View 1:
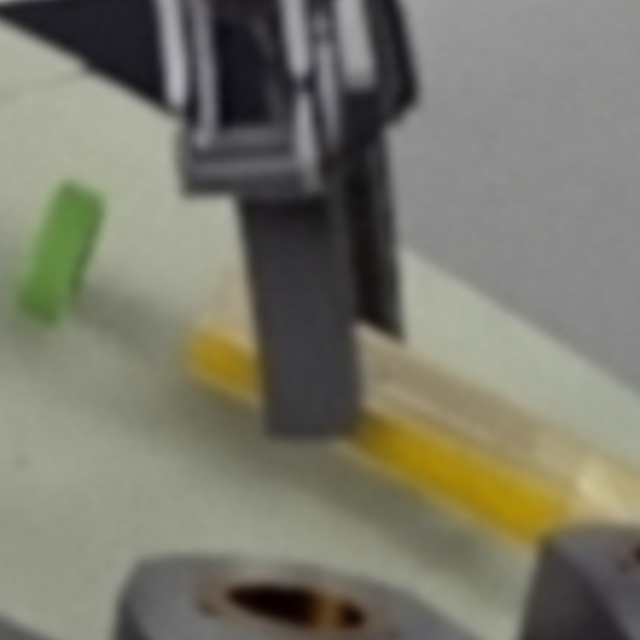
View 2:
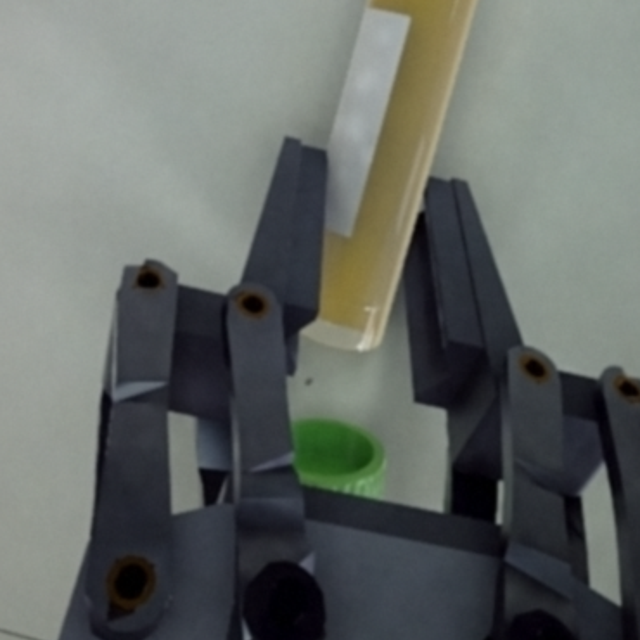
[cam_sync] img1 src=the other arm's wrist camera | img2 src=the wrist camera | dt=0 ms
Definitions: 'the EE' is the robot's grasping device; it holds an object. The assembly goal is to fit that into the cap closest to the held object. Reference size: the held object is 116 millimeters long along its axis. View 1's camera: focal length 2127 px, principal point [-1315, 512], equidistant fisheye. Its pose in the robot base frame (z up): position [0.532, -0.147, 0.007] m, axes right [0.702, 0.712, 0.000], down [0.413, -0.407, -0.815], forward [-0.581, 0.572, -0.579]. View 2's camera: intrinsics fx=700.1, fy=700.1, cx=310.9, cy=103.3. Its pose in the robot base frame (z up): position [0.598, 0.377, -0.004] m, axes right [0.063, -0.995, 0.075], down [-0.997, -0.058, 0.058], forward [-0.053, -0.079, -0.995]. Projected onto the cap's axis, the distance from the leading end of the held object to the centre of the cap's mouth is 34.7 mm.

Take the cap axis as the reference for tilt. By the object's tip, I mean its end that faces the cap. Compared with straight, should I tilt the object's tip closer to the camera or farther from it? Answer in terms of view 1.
Closer to the camera.
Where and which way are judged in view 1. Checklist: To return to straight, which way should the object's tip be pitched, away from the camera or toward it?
The tip should be pitched 12° toward the camera.
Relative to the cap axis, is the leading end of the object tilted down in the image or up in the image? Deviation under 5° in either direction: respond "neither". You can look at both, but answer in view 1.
neither
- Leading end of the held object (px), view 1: [211, 317]
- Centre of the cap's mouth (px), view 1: [82, 263]
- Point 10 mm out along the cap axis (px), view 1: [118, 281]
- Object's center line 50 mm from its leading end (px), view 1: [392, 406]
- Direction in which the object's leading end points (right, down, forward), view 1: [-0.55, -0.43, 0.71]
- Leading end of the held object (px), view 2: [331, 326]
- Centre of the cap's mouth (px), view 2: [323, 447]
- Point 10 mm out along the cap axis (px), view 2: [325, 412]
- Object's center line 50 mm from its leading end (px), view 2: [380, 150]
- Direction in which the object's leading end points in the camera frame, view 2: [-0.25, 0.96, 0.10]
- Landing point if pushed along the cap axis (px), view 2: [324, 451]
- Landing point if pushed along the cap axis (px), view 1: [84, 256]
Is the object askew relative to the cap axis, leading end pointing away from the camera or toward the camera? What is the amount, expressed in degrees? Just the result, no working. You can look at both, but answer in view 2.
Away, 3°
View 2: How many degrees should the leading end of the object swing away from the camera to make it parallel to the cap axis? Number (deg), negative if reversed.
-3
